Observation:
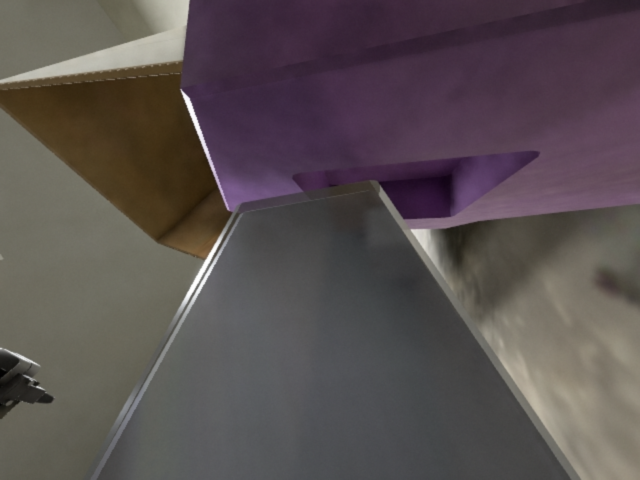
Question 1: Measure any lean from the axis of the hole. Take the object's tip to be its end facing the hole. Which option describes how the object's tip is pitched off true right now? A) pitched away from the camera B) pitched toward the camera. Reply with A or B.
A
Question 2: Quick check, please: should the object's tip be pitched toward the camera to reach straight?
Yes
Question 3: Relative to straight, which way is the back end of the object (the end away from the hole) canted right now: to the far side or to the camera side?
Camera side
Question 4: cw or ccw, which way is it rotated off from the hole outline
cw
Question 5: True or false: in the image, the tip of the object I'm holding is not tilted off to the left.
False
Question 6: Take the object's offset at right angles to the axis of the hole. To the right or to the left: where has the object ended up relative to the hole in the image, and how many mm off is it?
To the left, 18 mm
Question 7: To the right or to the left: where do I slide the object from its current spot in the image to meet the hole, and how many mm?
To the right, 18 mm
